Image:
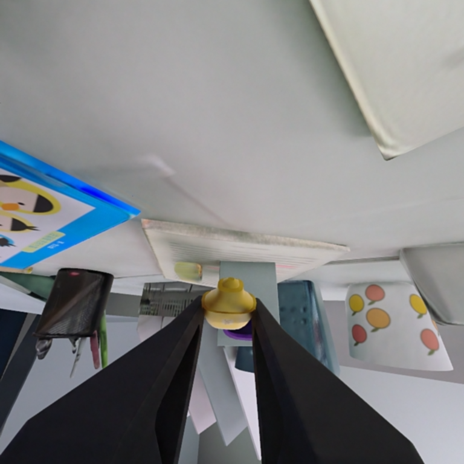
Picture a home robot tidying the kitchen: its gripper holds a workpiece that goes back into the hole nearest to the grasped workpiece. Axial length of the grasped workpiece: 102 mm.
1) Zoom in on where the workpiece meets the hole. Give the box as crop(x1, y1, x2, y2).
crop(170, 260, 310, 400)
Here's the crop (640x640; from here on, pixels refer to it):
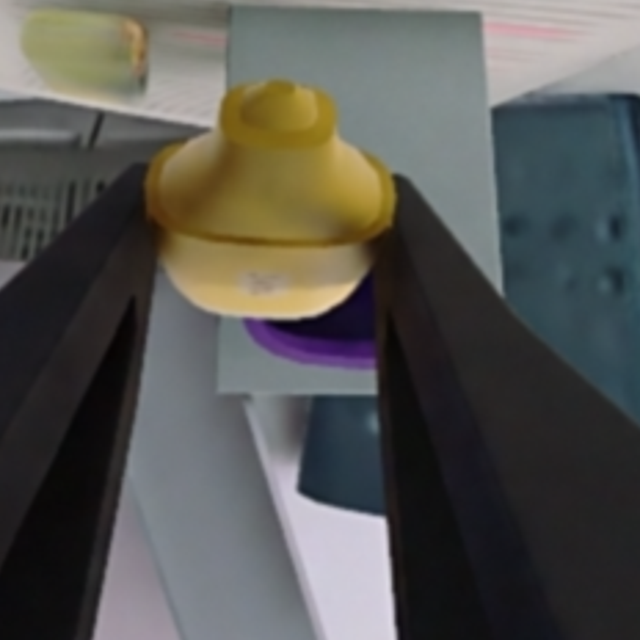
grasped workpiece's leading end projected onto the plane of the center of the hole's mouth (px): (260,277)
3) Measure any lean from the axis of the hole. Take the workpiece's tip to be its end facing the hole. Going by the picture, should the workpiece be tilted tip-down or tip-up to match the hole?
tip-up
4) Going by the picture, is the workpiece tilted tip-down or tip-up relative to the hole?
tip-down
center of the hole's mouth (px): (353,301)
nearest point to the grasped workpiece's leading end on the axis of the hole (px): (360,304)
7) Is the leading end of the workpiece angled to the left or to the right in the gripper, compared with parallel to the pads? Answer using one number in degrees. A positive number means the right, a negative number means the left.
-1
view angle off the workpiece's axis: 7°
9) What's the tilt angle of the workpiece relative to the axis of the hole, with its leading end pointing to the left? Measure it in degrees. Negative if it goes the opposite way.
-1
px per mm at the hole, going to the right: 5.7
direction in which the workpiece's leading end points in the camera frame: [-0.03, 0.52, 0.86]
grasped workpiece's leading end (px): (261,280)
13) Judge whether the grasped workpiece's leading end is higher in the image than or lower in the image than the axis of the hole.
higher
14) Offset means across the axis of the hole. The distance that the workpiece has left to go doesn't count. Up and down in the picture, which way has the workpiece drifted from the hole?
Up
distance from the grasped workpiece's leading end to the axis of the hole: 16.7 mm
